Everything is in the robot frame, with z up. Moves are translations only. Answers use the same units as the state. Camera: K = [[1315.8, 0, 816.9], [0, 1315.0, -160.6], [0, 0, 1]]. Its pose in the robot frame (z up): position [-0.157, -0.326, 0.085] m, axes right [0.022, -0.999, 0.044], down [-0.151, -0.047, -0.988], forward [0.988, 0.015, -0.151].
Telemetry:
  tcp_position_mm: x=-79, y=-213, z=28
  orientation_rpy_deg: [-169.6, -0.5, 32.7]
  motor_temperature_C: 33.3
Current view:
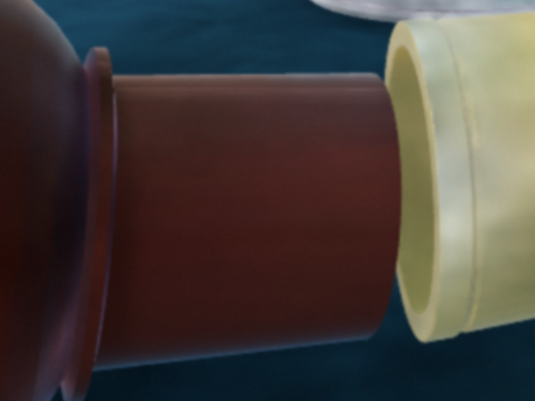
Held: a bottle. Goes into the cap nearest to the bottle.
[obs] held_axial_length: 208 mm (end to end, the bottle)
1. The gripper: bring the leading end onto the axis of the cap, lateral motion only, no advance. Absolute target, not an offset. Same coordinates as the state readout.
x=-78, y=-213, z=30
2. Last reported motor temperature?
33.3 C
